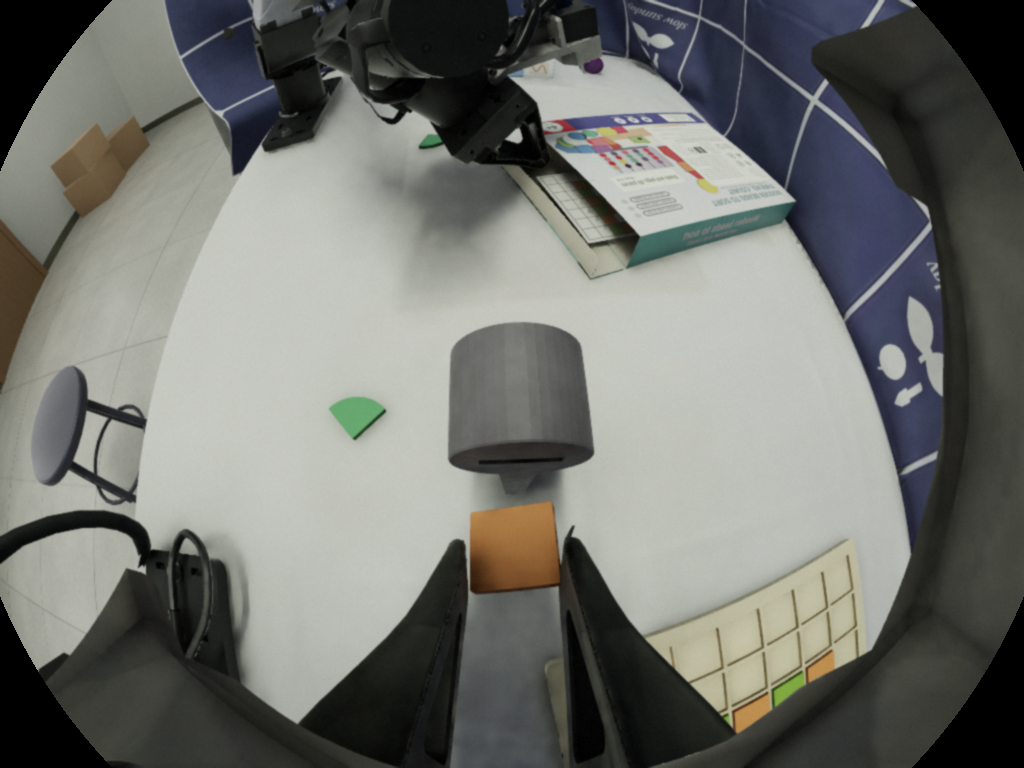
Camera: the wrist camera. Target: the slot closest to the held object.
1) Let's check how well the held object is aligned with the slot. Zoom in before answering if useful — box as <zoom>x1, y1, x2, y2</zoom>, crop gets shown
<zoom>410, 410, 650, 650</zoom>
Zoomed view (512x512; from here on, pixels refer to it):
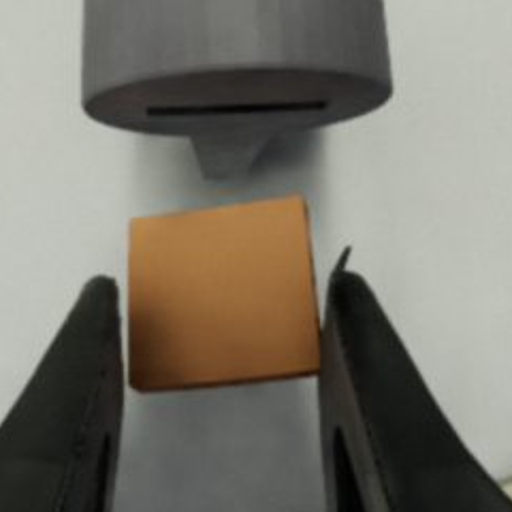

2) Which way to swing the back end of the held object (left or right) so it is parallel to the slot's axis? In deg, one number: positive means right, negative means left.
-1

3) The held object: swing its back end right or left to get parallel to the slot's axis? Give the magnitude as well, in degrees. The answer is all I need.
Left, 1 degree

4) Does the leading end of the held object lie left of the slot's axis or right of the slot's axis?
Left

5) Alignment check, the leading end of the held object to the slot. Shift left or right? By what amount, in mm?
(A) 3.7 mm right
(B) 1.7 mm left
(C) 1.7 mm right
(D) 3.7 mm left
A

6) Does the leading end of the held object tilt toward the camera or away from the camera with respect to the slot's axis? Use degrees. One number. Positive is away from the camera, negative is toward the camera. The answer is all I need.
20

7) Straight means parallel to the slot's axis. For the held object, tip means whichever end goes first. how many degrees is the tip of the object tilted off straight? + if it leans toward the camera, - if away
-20°

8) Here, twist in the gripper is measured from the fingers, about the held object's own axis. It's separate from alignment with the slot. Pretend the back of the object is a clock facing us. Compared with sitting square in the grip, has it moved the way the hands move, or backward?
It has moved backward, 14°.

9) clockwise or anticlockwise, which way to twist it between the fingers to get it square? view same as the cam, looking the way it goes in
clockwise

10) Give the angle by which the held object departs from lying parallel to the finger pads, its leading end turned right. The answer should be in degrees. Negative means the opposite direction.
-4

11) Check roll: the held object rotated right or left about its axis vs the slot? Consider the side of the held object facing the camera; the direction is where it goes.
Left

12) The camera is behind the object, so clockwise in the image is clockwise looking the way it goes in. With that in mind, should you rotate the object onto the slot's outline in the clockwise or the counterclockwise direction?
Rotate it in the clockwise direction.
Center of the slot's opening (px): (237, 109)
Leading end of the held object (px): (217, 212)
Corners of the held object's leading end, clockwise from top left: (127, 217), (302, 192), (307, 204), (137, 229)
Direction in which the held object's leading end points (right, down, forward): [-0.05, -0.71, 0.70]
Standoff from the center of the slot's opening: 15.3 mm
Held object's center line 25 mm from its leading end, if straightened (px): (224, 382)
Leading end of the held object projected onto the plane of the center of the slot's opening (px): (213, 110)
